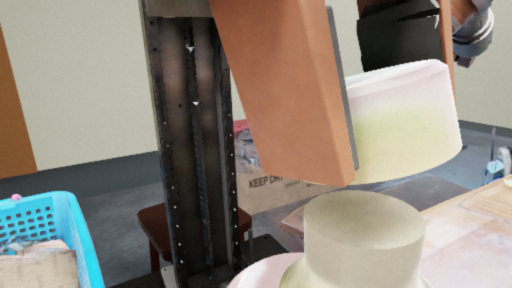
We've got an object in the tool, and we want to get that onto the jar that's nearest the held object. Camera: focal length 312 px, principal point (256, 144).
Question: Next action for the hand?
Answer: Tilt the object's top 15 deg right, pivoting on its lower end. Then guide it straight on.

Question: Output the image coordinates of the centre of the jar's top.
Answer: (361, 214)

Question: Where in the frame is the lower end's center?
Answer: (367, 153)

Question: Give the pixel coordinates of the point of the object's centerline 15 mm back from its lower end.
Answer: (357, 106)

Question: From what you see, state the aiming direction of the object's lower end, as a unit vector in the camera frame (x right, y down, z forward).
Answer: [0.27, 0.94, 0.19]

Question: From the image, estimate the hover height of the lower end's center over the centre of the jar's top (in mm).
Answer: 22.0

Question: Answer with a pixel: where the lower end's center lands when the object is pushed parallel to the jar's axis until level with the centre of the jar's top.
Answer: (363, 217)

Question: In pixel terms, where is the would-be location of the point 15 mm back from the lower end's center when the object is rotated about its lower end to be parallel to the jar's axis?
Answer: (371, 105)

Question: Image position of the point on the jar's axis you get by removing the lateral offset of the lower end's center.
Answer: (366, 151)
